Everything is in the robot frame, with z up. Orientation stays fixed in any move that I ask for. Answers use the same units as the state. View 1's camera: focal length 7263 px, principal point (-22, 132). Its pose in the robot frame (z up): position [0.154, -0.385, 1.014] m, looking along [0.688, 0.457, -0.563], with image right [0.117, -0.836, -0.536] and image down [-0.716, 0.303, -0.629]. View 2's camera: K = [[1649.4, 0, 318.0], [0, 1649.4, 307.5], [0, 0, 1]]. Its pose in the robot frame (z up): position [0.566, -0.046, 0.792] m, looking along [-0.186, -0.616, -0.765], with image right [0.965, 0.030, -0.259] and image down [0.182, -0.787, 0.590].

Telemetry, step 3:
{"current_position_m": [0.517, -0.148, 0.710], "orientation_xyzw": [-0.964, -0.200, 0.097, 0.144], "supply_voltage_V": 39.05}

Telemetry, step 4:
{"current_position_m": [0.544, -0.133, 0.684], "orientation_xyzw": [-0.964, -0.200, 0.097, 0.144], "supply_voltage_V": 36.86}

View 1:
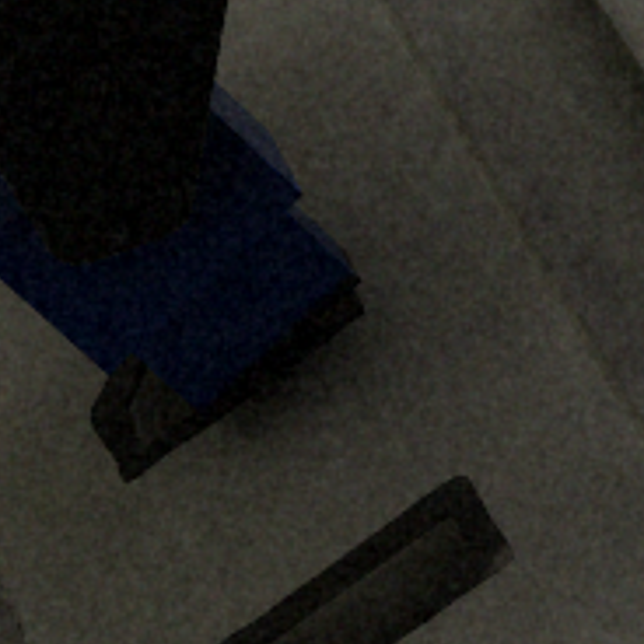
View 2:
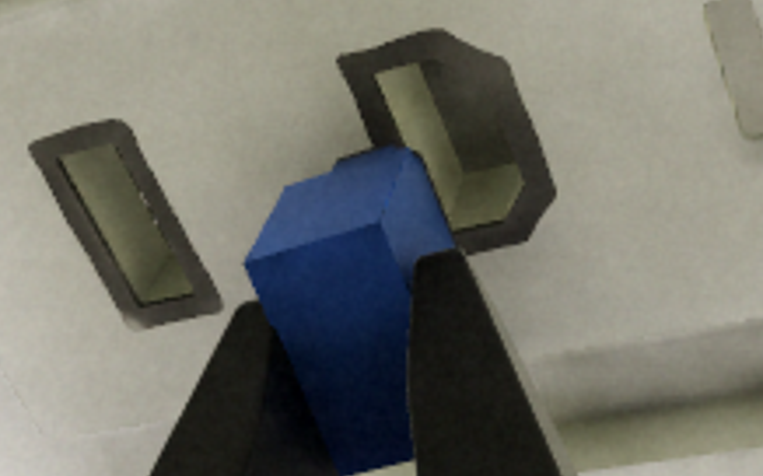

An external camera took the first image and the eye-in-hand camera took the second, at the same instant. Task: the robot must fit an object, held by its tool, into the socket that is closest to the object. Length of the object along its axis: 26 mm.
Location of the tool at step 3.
[0.517, -0.148, 0.710]
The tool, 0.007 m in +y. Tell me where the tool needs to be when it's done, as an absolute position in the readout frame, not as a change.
[0.544, -0.126, 0.684]
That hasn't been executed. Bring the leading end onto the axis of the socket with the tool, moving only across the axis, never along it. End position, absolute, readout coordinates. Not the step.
[0.548, -0.126, 0.684]
